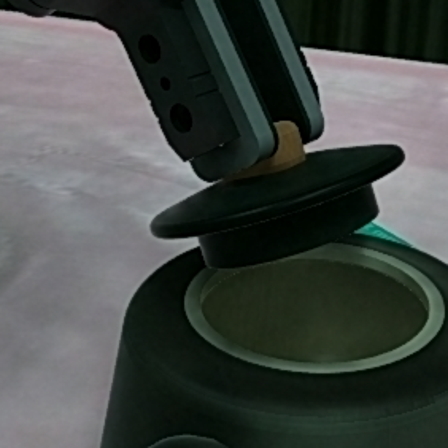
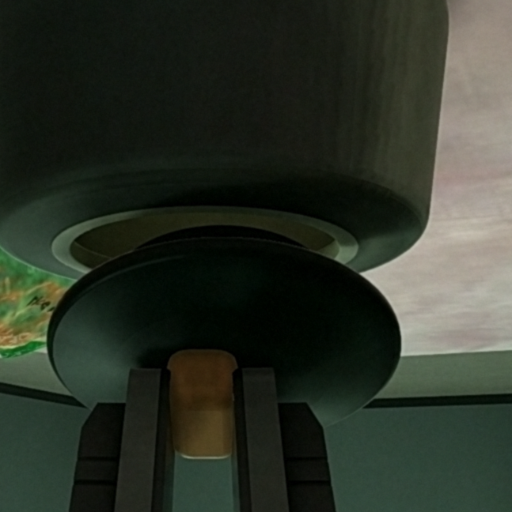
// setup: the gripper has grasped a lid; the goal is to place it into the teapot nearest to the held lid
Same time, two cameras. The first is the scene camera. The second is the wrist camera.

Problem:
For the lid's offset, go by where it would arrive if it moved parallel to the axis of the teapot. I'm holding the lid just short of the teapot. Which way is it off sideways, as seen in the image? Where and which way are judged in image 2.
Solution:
Right.

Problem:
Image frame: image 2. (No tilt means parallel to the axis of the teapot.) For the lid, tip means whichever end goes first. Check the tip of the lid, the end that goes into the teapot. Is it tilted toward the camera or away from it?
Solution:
Away from it

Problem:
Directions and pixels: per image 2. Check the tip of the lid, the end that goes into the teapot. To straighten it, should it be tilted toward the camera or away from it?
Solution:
Toward the camera

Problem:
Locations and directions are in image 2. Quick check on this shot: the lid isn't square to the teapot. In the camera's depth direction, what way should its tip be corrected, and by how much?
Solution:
Toward the camera, 24.2°

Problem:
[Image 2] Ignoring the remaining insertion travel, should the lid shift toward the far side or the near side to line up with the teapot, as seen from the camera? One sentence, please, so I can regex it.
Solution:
It should shift toward the far side.
